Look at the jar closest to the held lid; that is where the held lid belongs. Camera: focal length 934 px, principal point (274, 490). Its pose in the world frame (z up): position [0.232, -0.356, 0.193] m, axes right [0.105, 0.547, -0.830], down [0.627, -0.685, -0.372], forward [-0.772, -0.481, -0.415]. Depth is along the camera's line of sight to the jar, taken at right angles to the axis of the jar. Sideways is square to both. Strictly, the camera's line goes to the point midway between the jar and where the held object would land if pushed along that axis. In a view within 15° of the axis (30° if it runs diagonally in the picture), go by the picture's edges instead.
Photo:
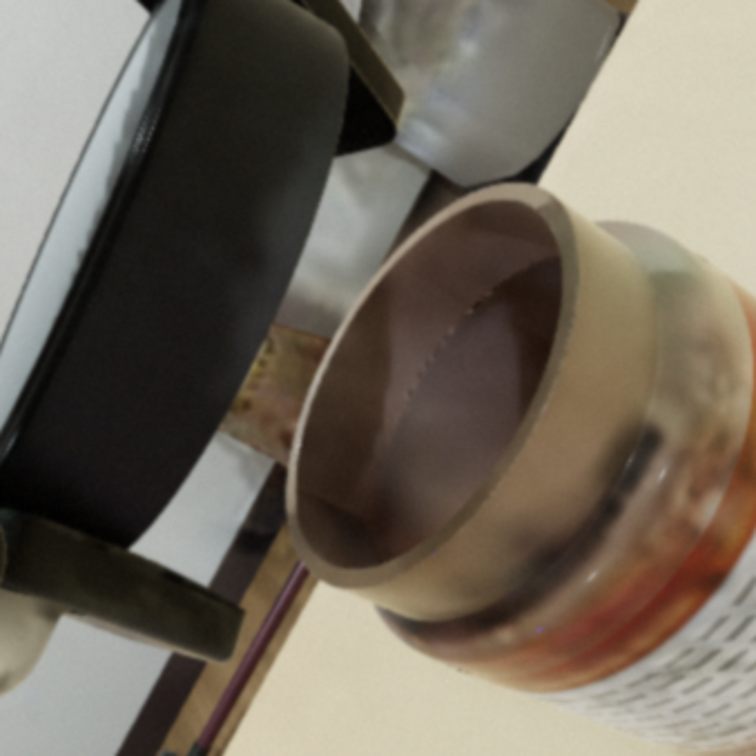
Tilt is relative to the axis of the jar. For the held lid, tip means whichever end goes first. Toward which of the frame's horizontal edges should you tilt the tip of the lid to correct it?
Toward the bottom edge

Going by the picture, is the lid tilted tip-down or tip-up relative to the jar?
tip-up

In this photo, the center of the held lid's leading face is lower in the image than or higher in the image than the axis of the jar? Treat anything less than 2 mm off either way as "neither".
Lower

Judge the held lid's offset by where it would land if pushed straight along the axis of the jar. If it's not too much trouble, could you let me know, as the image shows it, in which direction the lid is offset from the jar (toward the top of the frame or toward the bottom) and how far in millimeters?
Toward the bottom of the frame, 4.6 mm

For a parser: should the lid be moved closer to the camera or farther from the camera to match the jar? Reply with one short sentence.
It should be moved farther from the camera.

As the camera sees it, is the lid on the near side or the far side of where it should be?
the near side

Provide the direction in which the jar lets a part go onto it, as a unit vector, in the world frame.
[0.00, 0.00, -1.00]

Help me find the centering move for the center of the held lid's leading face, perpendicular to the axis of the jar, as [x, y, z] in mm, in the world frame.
[-6.4, 2.4, 0.0]

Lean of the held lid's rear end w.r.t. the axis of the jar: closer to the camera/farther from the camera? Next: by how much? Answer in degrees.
Farther, 3°

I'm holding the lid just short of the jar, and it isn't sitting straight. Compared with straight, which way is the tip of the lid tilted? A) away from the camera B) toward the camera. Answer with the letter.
B

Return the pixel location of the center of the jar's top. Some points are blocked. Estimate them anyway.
(407, 381)

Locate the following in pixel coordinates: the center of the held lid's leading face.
(189, 302)

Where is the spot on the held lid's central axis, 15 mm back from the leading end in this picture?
(83, 250)

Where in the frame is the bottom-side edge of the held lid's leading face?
(75, 548)

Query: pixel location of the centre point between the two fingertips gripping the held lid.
(310, 388)

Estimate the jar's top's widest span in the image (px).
453 px

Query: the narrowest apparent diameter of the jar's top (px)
220 px

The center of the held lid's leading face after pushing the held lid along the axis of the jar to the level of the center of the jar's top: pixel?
(407, 417)
